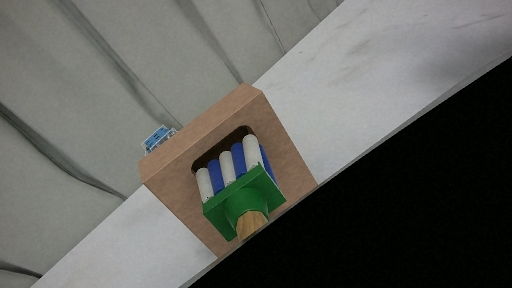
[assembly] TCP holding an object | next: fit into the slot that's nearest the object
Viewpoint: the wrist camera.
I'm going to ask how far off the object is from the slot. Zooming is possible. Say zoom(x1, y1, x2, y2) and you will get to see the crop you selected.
zoom(140, 98, 330, 288)
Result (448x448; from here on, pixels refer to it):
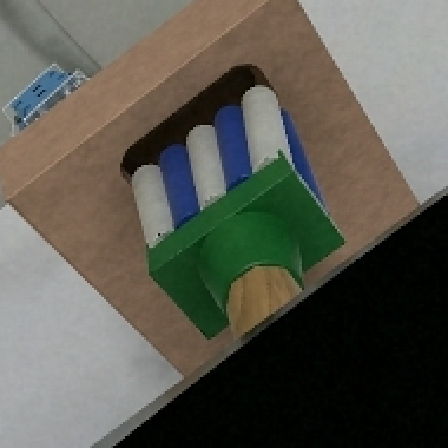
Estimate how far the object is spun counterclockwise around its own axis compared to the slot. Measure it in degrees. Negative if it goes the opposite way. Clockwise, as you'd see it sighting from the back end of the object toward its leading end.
1
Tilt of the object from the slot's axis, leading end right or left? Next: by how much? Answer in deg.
12° right
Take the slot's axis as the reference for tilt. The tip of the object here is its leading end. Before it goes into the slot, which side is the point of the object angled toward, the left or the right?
It's angled toward the right.
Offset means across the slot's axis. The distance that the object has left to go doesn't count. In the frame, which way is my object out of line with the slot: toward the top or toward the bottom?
bottom
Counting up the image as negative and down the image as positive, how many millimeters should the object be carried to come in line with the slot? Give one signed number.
-2 mm
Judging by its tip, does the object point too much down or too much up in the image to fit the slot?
down
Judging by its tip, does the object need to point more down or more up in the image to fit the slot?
up
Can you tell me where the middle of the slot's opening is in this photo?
(201, 134)
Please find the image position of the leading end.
(212, 151)
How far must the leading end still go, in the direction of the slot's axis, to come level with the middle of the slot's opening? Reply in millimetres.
5 mm
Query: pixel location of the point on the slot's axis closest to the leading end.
(208, 142)
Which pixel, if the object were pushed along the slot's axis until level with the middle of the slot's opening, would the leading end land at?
(205, 143)
